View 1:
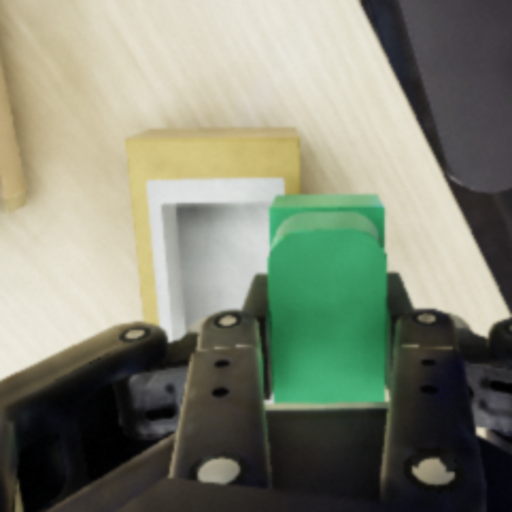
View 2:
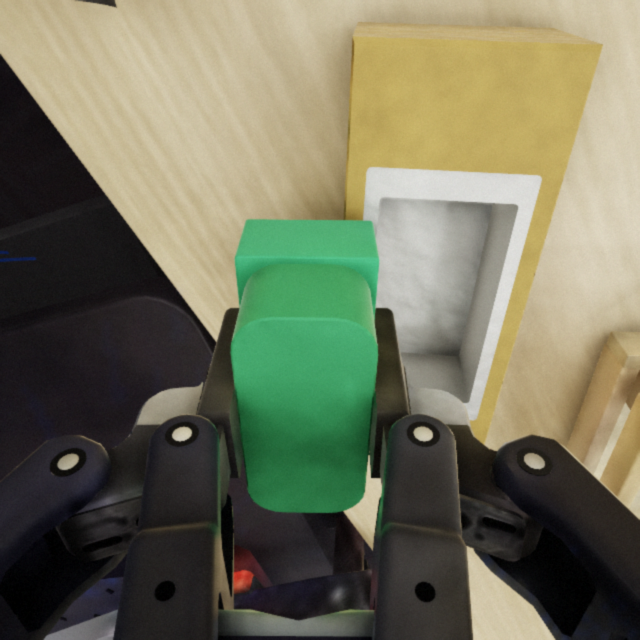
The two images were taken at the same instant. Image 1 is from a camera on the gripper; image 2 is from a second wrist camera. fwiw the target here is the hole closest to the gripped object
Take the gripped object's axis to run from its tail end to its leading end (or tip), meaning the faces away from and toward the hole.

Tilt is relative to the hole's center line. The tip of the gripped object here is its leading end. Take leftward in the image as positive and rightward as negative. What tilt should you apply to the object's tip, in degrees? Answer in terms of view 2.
-5°
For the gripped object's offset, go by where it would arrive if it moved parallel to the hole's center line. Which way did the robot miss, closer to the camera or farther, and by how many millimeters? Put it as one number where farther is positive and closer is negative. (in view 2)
+1.8 mm
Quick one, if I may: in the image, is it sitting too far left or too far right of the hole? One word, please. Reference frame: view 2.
left
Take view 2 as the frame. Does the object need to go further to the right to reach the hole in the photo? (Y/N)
Y
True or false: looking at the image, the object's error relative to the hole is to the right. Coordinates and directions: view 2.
False
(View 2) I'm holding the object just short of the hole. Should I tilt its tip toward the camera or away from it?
Away from the camera.
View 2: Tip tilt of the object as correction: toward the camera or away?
As correction, the tip should be tilted 2° away from the camera.
